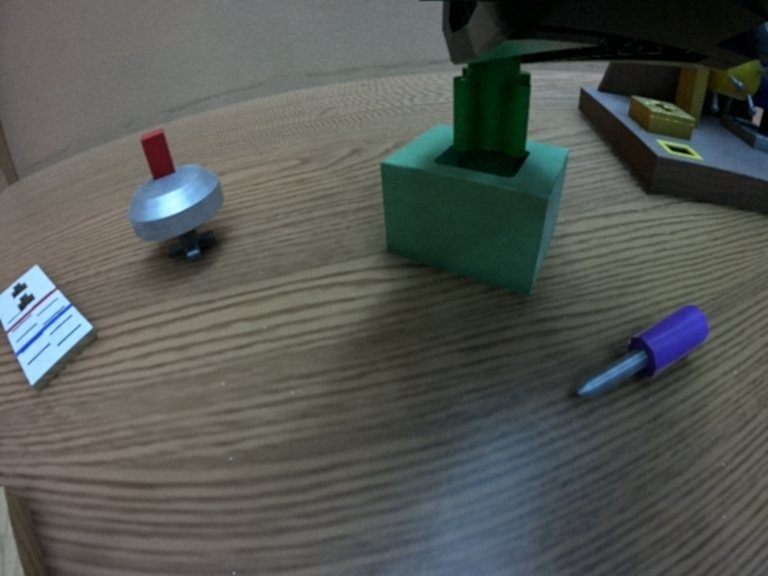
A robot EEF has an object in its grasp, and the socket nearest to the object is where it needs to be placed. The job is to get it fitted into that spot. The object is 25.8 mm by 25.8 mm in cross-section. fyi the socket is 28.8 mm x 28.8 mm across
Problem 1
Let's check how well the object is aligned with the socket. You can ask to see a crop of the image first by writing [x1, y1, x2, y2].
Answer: [390, 20, 580, 210]
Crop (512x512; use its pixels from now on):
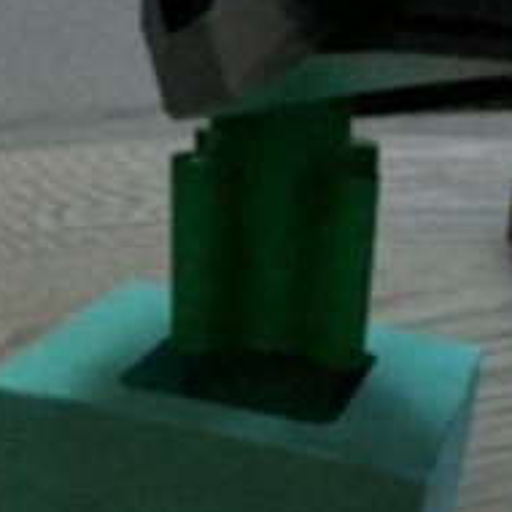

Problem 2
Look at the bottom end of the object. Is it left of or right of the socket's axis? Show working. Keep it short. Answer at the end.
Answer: Leading end at (273, 326), socket at (253, 365)
Gap along the axis ≈ 2.2 mm
Pushed straight in, it lands at (272, 341)
Its miss has a component of 17.7 px right
Scale that way ≈ 7.33 px/mm
Offset = 17.7 / 7.33 = 2.4 mm
Answer: Right

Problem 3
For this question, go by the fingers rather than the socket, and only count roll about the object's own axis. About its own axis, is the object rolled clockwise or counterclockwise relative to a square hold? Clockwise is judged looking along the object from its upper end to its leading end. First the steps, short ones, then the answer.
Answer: Across its leading end, its midline runs from (182, 317) to (365, 338)
Square in the fingers, that would run from (188, 336) to (352, 319)
So it's rolled about 32° clockwise
Answer: Clockwise

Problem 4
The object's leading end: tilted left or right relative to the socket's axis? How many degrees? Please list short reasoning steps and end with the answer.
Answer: Leading end at (273, 326)
30 mm back along its center line: (282, 117)
If it were straight, that would be at (282, 116)
The difference has a component of 0.1 px left
At about 7.78 px/mm, that's 0.1 / 7.78 = 0.0 mm
Its upper end leans asin(0.0 / 30) = 0° that way
Answer: 0°

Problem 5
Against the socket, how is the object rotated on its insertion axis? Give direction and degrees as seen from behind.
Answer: Anticlockwise 12°

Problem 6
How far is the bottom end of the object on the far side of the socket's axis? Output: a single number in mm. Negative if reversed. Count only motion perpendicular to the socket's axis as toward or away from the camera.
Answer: 10.0

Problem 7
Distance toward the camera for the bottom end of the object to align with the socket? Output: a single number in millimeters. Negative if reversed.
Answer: 10.0

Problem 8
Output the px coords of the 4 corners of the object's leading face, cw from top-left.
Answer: (196, 288), (366, 308), (363, 374), (166, 350)

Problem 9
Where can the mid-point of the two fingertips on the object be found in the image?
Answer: (254, 75)

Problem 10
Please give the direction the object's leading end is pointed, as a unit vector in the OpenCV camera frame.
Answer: [0.07, 0.74, 0.67]

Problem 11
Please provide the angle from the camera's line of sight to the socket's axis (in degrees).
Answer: 68°
